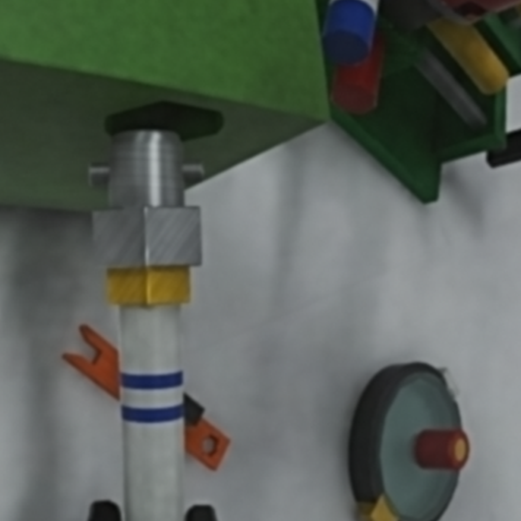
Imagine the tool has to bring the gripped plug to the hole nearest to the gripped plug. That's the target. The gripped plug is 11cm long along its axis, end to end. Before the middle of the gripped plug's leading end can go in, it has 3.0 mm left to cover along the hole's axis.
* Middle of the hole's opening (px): (164, 125)
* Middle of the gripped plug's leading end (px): (145, 135)
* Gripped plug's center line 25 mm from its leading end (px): (148, 252)
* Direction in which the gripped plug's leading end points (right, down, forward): [-0.03, -1.00, -0.02]
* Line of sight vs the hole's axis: 69.0 deg
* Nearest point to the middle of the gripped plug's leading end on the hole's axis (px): (164, 137)
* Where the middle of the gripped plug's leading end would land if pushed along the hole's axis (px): (144, 122)
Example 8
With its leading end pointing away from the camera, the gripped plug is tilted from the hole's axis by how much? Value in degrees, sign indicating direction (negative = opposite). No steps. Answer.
-9.9
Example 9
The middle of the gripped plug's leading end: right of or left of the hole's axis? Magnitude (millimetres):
4.1 mm left
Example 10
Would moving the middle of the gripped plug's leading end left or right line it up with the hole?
Right
